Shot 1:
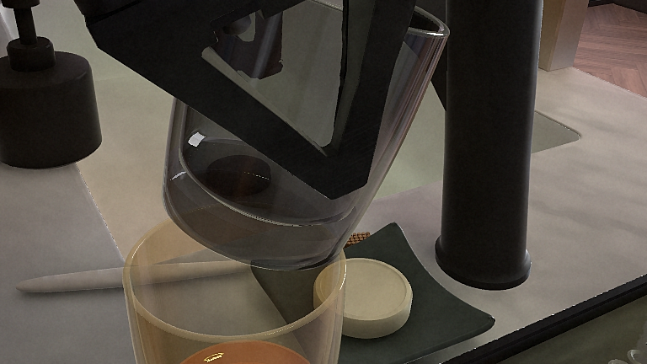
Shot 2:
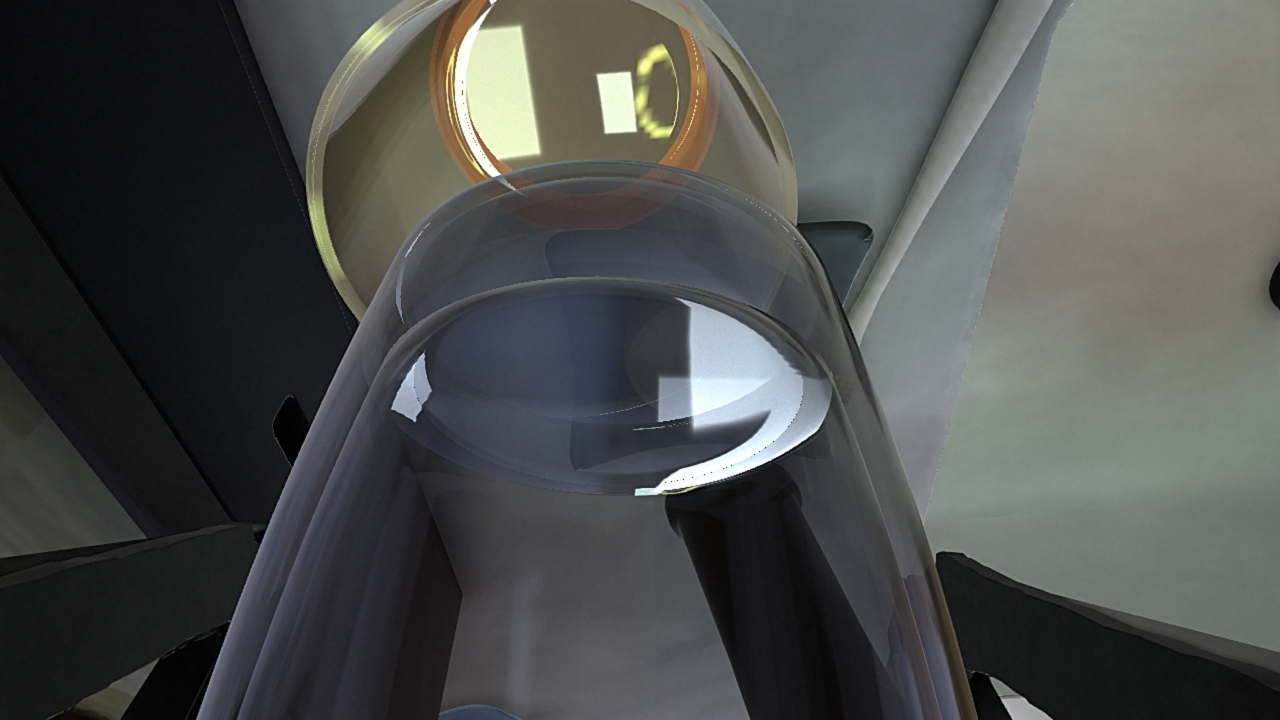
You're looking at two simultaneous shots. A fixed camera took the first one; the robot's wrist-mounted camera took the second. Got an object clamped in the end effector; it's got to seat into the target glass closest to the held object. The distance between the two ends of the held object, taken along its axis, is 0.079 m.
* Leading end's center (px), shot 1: [253, 216]
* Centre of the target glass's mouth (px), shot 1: [236, 260]
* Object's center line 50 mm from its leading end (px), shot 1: [302, 78]
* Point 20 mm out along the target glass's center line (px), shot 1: [234, 208]
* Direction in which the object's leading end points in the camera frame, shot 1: [-0.33, 0.86, 0.40]
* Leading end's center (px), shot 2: [612, 325]
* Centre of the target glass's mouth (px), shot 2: [557, 239]
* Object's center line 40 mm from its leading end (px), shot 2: [602, 608]
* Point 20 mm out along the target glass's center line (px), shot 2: [547, 313]
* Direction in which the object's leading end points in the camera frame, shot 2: [0.01, -0.82, 0.57]
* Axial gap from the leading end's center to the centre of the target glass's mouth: 9.7 mm
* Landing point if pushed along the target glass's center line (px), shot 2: [612, 290]
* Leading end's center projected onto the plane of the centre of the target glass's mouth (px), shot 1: [254, 240]
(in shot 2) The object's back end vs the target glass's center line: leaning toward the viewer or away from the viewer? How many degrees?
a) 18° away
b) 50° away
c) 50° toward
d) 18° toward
a
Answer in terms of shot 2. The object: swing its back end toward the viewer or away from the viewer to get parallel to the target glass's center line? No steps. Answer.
Toward
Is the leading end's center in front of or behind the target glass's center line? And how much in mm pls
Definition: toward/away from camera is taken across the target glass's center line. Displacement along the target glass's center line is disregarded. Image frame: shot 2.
Behind, 8.1 mm
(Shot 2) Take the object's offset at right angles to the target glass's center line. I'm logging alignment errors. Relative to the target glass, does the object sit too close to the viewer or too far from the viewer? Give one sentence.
It sits too far from the viewer.
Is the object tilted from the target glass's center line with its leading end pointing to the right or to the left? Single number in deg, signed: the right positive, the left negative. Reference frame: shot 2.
0
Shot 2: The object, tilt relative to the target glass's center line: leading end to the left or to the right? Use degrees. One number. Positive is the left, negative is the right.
0
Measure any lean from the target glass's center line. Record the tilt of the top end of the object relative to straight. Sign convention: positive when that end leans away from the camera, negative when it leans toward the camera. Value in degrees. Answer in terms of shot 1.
4°
